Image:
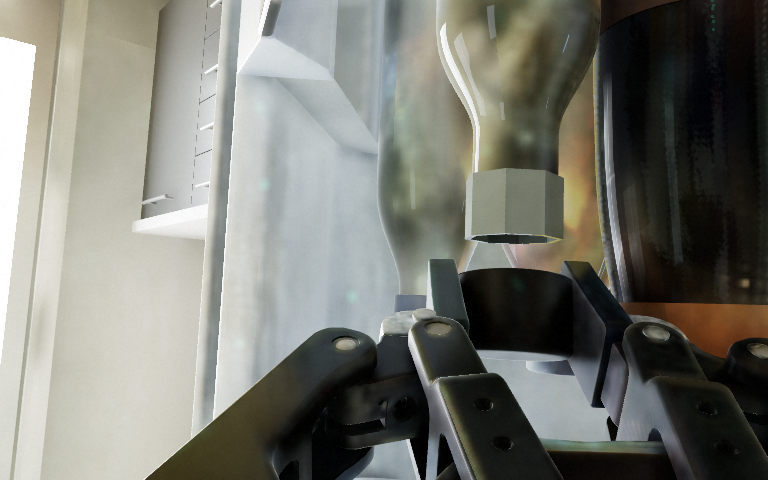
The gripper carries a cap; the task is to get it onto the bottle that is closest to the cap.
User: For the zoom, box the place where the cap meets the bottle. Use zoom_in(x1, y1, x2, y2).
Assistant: zoom_in(430, 190, 640, 400)
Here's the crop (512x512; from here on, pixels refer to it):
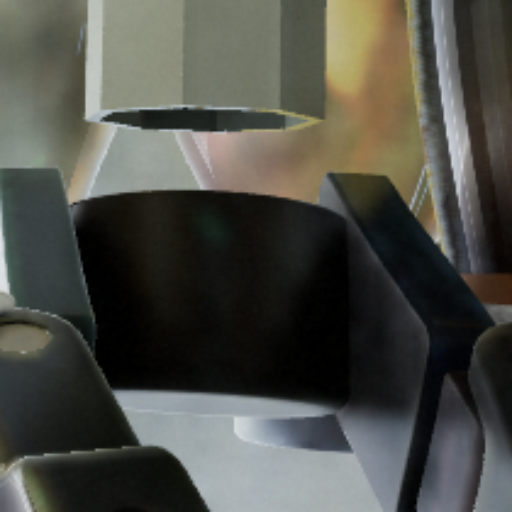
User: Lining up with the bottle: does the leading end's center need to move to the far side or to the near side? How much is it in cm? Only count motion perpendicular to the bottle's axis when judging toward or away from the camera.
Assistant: Unclear from this view: somewhere between 1.00 cm to the near side and 0.10 cm to the far side. A closer look or another angle would help.
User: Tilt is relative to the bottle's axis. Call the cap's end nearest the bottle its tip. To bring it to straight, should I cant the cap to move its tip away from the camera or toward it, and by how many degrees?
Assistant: Tip toward the camera, 9°
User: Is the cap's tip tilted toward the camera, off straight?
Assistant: No.
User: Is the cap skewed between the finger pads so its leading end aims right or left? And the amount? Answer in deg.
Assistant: right, 2 degrees
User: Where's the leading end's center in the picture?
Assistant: (201, 218)
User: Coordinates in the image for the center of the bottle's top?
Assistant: (200, 121)
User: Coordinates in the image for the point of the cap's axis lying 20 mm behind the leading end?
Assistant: (198, 405)
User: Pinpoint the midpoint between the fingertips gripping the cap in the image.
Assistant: (179, 253)
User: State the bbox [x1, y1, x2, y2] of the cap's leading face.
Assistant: [58, 188, 350, 243]
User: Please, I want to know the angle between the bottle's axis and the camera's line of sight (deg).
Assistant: 84 degrees
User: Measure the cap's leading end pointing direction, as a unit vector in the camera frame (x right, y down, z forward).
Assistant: [0.07, -0.97, 0.24]
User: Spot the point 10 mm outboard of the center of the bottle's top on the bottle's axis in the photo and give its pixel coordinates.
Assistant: (199, 213)
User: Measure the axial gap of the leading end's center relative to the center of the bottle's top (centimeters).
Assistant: 1.05 cm
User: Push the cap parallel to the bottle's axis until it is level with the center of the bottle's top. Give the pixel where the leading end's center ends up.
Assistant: (202, 121)
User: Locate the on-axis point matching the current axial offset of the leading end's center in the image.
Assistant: (199, 218)
